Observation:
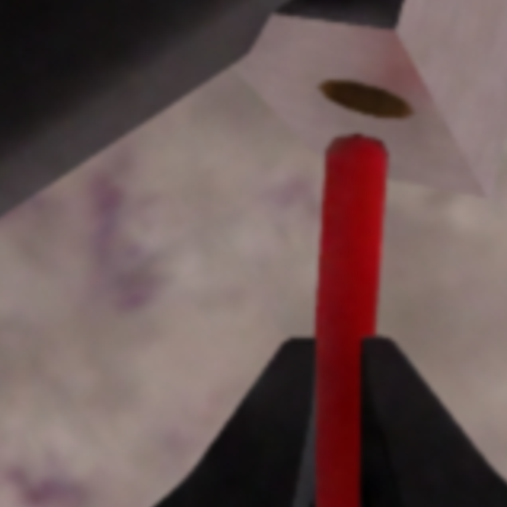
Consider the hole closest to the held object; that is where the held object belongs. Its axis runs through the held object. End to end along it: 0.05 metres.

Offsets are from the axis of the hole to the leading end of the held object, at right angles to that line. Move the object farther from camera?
No
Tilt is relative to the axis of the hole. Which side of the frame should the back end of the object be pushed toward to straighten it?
Left
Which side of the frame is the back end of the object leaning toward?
Right
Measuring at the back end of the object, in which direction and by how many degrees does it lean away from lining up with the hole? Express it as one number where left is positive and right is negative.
-12°
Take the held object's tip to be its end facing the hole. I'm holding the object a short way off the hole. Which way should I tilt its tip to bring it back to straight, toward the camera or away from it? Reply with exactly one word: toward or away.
away
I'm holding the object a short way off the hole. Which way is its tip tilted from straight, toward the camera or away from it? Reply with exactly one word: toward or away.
toward
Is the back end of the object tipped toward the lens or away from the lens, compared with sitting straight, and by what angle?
Away from the lens, 15°
